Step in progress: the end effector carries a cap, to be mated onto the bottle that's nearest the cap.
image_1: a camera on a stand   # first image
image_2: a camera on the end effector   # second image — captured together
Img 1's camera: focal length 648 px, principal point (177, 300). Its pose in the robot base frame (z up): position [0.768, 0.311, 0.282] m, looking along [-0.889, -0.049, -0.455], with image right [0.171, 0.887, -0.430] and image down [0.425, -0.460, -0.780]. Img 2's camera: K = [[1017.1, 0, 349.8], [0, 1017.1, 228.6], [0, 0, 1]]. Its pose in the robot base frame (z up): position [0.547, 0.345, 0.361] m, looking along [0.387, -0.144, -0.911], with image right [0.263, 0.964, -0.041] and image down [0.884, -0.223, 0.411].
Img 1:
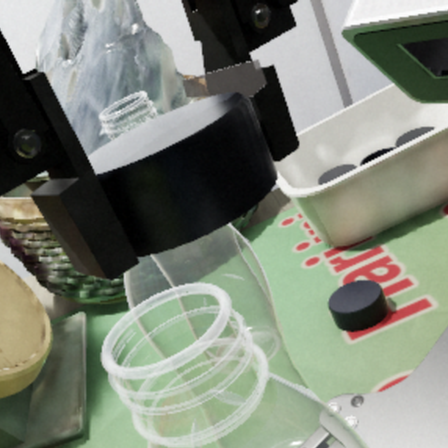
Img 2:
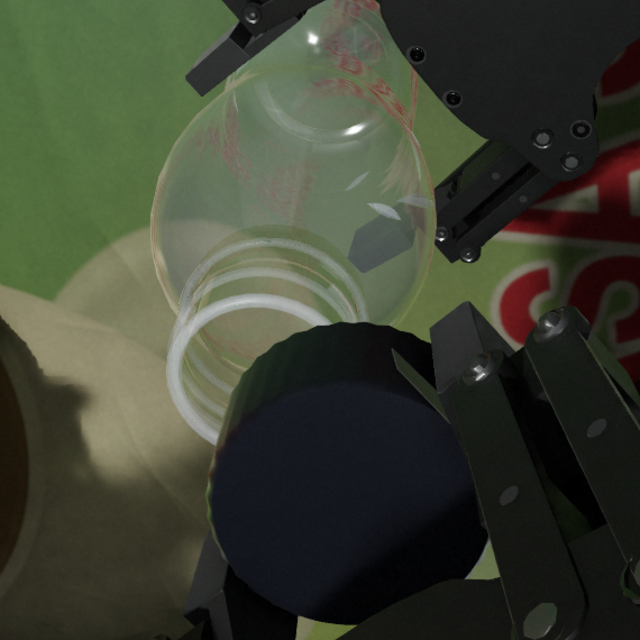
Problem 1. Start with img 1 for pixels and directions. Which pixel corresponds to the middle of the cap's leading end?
(189, 209)
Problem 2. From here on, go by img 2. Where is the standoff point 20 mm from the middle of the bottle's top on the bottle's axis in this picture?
(245, 453)
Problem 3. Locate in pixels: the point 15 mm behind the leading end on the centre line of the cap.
(352, 499)
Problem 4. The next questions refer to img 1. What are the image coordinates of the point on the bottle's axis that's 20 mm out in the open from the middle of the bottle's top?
(122, 254)
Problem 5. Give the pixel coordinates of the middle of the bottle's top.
(162, 324)
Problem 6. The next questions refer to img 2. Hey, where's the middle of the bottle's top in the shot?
(260, 382)
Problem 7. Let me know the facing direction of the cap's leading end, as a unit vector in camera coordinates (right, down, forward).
[0.02, -0.34, 0.94]
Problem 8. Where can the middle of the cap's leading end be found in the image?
(354, 441)
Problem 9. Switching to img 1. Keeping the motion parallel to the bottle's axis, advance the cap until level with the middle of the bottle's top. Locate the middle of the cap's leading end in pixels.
(230, 290)
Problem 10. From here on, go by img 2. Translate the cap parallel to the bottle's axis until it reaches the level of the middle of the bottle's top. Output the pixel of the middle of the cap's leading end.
(359, 364)
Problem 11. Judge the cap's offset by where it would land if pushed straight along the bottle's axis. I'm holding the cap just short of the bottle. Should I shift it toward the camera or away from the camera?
I should shift it away from the camera.
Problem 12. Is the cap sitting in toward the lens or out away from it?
in
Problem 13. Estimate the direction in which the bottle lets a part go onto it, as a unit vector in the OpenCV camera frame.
[0.04, -0.41, 0.91]
